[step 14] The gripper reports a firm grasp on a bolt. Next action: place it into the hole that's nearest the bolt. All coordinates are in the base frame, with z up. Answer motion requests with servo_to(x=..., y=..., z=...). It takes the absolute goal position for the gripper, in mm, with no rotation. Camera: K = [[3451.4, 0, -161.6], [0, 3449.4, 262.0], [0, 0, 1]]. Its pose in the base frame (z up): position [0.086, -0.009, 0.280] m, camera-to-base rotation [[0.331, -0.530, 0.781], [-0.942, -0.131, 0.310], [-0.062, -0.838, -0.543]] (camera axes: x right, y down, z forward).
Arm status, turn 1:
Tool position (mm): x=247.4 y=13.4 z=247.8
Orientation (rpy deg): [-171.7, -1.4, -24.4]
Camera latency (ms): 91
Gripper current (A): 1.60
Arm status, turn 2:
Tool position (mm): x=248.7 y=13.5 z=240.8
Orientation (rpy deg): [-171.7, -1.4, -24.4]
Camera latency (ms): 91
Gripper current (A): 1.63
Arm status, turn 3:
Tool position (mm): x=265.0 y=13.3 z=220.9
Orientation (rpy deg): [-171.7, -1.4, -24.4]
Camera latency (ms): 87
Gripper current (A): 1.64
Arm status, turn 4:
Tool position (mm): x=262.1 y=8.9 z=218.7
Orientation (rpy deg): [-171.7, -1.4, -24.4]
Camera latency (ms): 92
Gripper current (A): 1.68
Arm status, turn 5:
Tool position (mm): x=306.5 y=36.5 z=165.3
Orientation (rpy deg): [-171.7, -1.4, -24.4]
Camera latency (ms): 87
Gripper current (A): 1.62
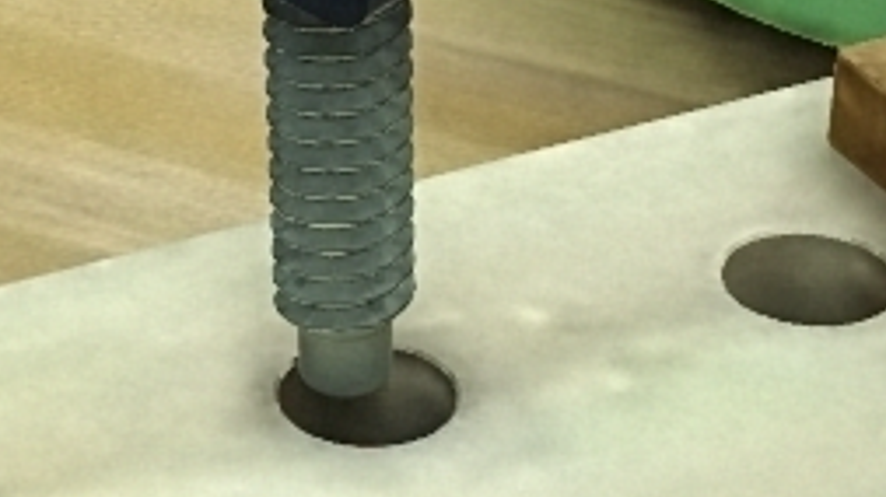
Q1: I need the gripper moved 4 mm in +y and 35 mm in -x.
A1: servo_to(x=271.5, y=40.5, z=165.3)
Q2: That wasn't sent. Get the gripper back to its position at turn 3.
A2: servo_to(x=265.0, y=13.3, z=220.9)
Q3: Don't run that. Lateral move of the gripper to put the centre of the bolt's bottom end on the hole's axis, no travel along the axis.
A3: servo_to(x=305.9, y=34.7, z=165.3)
